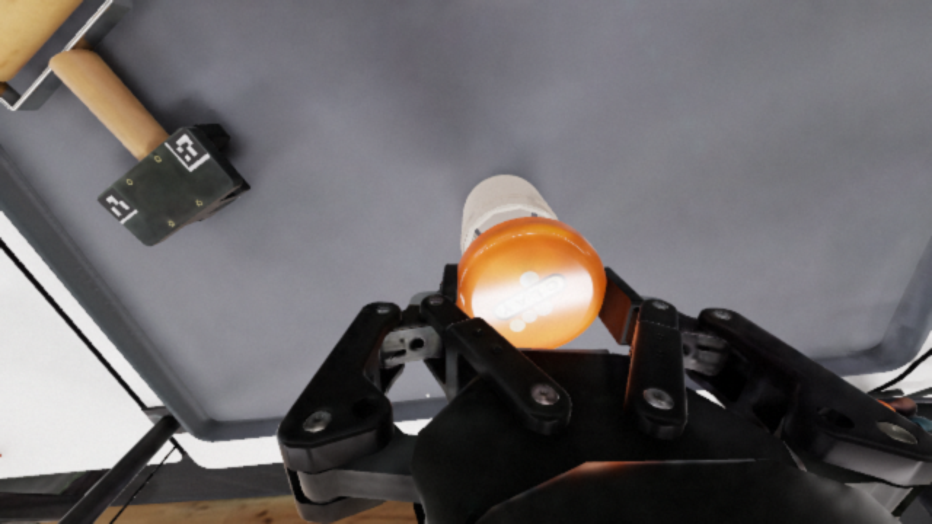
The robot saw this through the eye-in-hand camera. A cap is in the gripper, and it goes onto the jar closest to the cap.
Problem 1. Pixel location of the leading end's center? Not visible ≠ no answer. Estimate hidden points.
(526, 283)
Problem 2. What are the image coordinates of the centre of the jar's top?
(514, 254)
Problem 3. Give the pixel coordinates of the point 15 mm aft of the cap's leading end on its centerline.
(531, 299)
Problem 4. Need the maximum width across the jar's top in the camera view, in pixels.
101 px
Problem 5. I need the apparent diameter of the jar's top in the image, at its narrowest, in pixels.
90 px
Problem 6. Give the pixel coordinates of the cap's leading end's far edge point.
(541, 336)
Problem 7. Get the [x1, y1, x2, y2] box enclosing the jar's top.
[464, 206, 564, 296]
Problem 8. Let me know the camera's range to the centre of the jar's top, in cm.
21.0 cm
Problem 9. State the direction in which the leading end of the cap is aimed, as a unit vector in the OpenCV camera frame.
[0.00, -0.45, 0.89]
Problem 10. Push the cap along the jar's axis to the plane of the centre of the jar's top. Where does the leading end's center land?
(515, 247)
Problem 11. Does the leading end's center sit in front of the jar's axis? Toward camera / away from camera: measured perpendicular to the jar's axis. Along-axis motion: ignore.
yes
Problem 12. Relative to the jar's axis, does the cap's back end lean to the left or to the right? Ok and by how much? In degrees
right, 0.4°
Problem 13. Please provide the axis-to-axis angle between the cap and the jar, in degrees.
1.2°
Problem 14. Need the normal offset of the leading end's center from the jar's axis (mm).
5.1 mm
